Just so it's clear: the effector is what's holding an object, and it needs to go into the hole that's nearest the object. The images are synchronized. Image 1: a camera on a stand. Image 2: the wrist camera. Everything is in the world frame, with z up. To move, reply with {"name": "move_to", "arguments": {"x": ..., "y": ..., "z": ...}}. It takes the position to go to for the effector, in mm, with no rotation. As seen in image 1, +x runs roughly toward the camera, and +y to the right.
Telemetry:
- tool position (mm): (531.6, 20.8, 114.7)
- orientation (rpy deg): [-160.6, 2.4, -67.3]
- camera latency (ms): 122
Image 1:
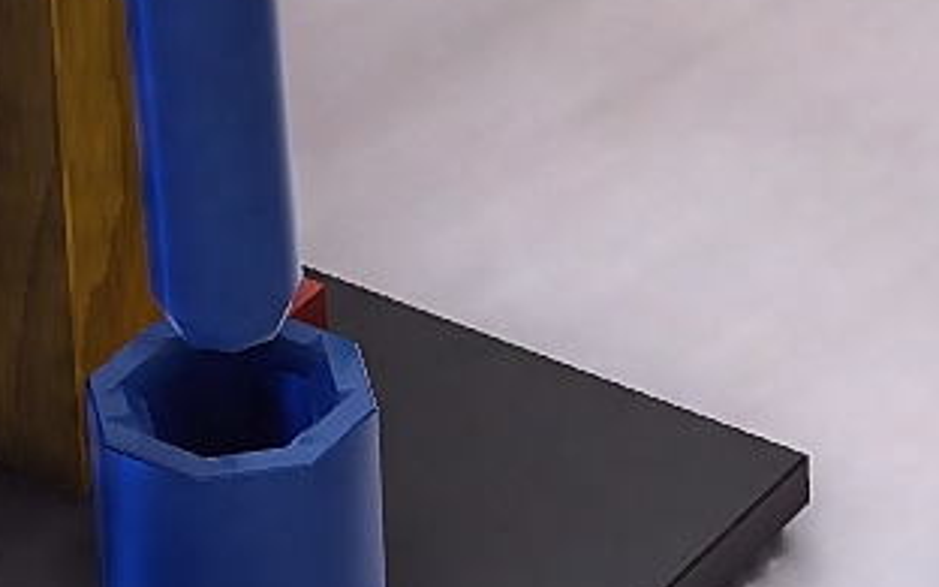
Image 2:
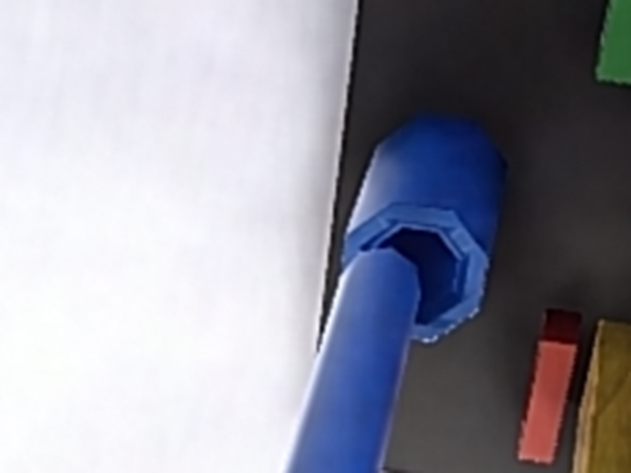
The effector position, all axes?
(531.6, 20.8, 114.7)
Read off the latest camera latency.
122 ms
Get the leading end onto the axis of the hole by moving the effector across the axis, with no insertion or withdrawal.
{"name": "move_to", "arguments": {"x": 527.0, "y": 20.2, "z": 114.7}}
